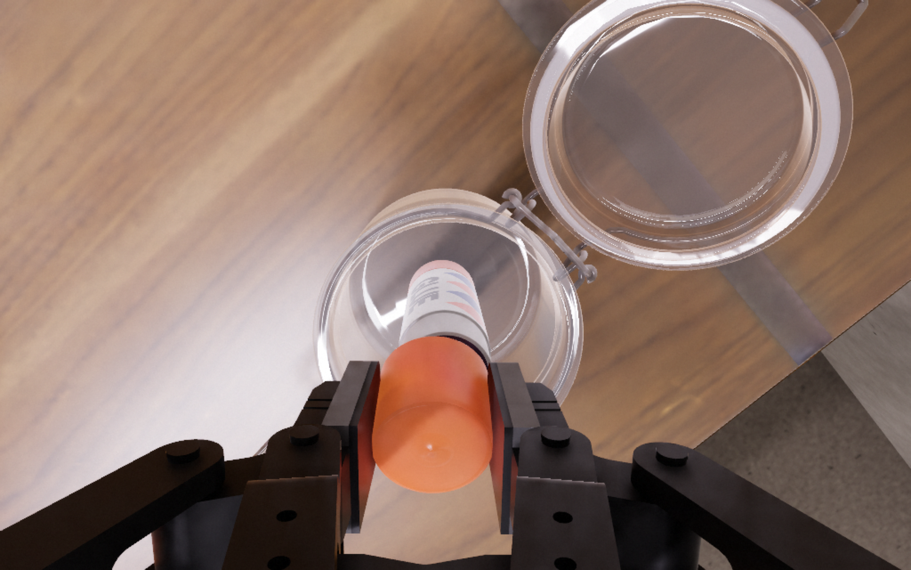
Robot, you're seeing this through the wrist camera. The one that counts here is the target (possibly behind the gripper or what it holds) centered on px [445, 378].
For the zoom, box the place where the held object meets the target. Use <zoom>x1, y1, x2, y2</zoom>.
<zoom>350, 290, 550, 490</zoom>
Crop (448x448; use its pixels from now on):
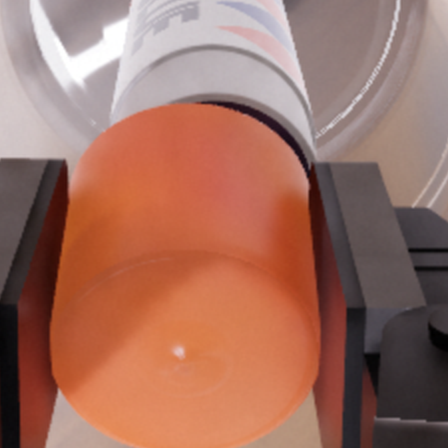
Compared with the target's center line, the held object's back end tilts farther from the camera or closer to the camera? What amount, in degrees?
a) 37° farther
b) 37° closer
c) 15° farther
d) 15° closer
c
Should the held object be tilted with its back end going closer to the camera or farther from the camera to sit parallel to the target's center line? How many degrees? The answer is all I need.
Closer, 15°
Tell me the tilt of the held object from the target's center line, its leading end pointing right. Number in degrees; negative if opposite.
1
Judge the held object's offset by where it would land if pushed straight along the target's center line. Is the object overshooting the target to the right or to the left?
left
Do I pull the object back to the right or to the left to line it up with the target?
right
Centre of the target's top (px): (213, 198)
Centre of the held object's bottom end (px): (189, 206)
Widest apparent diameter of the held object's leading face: 243 px
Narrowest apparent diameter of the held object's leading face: 199 px
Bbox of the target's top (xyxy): [104, 93, 323, 299]
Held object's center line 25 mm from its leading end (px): (185, 361)
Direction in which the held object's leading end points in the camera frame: [-0.01, -0.46, 0.89]
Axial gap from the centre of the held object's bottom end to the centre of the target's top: 4 mm
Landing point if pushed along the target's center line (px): (189, 194)
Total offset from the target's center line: 3 mm
